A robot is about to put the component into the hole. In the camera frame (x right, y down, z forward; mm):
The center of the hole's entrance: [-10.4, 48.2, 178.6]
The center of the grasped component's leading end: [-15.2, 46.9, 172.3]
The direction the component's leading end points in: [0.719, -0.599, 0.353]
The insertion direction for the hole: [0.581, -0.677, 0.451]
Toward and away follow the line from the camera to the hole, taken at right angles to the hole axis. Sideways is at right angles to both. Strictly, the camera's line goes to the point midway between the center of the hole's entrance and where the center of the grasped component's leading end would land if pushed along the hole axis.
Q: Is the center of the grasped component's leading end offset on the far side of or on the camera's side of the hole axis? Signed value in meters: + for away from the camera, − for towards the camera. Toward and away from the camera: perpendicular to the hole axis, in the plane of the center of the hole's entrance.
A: -0.0052
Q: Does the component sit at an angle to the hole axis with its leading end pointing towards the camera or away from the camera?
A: towards
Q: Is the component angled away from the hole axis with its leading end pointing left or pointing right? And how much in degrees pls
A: right, 10°
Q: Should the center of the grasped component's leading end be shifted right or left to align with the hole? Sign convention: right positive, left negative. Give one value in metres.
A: 0.0039
